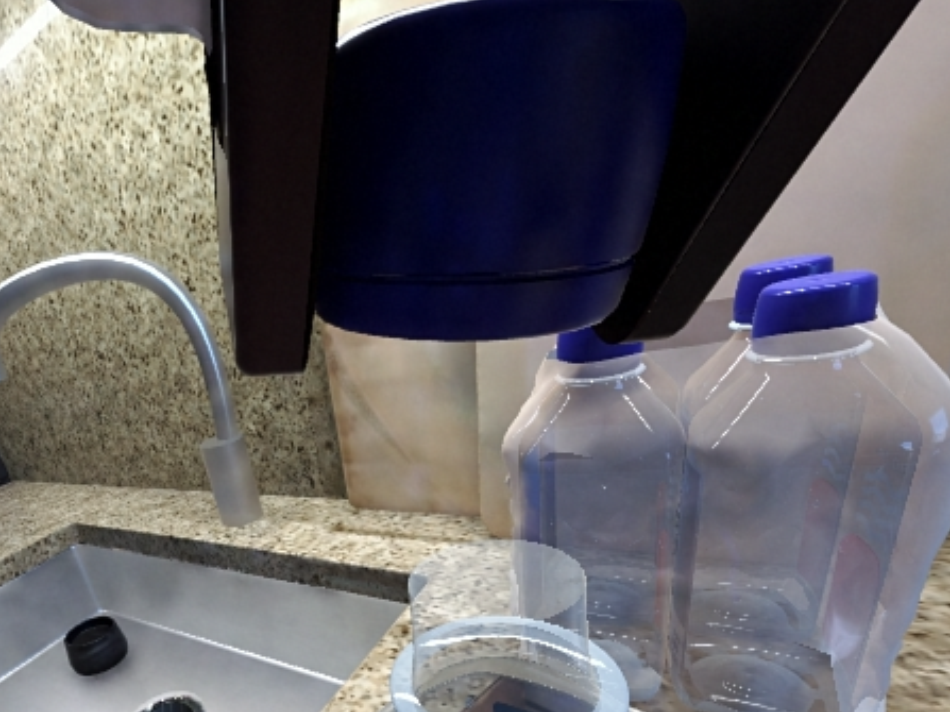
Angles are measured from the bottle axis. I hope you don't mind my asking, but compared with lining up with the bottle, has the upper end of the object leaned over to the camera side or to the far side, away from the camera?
Camera side
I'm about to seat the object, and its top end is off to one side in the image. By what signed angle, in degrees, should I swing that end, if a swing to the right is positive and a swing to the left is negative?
-12°
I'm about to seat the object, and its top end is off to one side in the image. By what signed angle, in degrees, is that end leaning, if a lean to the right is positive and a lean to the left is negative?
12°
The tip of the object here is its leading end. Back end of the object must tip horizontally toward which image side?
Left
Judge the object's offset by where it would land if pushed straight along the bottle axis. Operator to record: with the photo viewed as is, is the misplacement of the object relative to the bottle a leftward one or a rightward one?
Leftward
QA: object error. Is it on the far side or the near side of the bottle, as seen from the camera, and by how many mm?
Near side, 4 mm
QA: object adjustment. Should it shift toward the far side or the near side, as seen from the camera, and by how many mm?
Far side, 4 mm
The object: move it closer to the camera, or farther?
Farther
